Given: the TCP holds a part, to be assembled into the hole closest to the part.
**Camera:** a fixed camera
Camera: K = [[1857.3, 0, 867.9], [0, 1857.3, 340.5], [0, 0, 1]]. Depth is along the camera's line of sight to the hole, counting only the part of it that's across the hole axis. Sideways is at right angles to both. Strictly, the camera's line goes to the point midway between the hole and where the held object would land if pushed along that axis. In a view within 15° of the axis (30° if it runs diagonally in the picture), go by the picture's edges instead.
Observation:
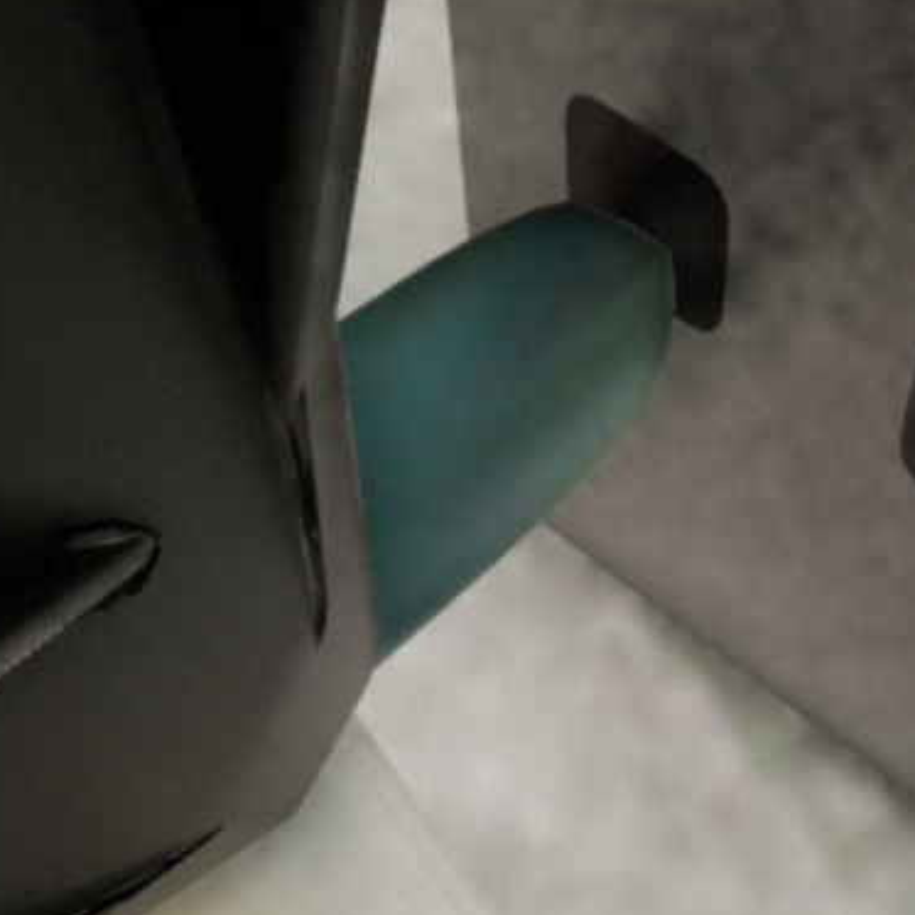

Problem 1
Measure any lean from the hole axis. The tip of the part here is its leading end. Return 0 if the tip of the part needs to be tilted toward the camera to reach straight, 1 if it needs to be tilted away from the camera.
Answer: 0
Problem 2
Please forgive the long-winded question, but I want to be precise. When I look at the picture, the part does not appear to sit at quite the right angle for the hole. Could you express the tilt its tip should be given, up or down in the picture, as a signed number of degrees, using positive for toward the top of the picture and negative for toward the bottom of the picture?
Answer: +4.6°
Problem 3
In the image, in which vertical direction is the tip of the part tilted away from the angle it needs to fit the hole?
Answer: Down
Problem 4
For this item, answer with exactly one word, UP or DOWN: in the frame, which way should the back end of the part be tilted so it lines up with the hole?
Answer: DOWN
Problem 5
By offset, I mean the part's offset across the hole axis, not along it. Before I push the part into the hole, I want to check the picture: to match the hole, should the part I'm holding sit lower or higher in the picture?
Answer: higher
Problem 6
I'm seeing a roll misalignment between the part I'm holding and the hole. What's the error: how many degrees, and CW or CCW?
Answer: 7.1° CCW
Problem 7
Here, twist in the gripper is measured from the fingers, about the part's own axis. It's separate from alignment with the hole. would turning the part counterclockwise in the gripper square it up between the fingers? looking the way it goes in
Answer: no
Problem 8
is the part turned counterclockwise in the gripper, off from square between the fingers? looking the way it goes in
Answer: yes
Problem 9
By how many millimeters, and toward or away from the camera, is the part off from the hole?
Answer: 5.4 mm away from the camera.
